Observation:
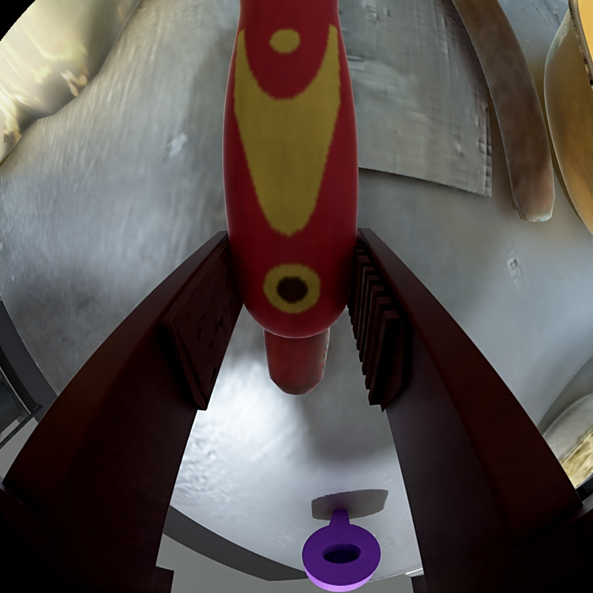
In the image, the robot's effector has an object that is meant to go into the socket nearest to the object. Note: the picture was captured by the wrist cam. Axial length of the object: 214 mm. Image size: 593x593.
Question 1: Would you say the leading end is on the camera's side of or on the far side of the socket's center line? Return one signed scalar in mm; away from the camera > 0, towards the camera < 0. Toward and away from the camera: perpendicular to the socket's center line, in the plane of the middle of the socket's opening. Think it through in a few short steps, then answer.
Leading end at (297, 333), socket at (341, 553)
Gap along the axis ≈ 220.3 mm
Pushed straight in, it lands at (316, 563)
Its miss has a component of 10.6 px towards the camera
Scale that way ≈ 0.98 px/mm
Offset = 10.6 / 0.98 = 10.8 mm
Answer: -10.8

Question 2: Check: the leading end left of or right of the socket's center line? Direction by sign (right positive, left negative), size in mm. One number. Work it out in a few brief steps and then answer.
Leading end at (297, 333), socket at (341, 553)
Gap along the axis ≈ 220.3 mm
Pushed straight in, it lands at (316, 563)
Its miss has a component of 24.9 px left
Scale that way ≈ 1.23 px/mm
Offset = 24.9 / 1.23 = 20.2 mm
Answer: -20.2

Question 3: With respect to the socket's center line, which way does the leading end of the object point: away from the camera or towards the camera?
away

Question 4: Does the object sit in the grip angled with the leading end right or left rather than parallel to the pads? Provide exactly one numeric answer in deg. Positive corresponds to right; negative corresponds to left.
1
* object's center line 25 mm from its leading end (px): (292, 252)
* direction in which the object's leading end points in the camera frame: [0.01, 0.92, 0.40]
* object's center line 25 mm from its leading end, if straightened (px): (293, 248)
